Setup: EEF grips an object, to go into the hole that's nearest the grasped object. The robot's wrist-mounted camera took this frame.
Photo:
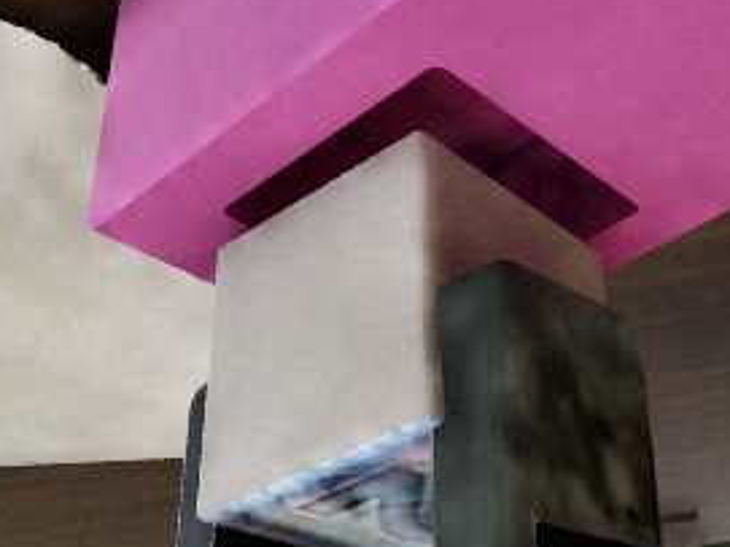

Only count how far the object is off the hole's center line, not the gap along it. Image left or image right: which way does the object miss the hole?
Image left

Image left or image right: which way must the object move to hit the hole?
Image right

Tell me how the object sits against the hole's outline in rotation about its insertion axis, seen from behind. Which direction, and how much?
Clockwise, 2 degrees

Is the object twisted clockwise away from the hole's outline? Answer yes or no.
Yes

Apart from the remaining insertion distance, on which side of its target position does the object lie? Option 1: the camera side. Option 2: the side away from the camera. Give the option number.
2

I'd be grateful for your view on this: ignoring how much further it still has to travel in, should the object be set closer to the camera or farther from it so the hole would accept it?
closer
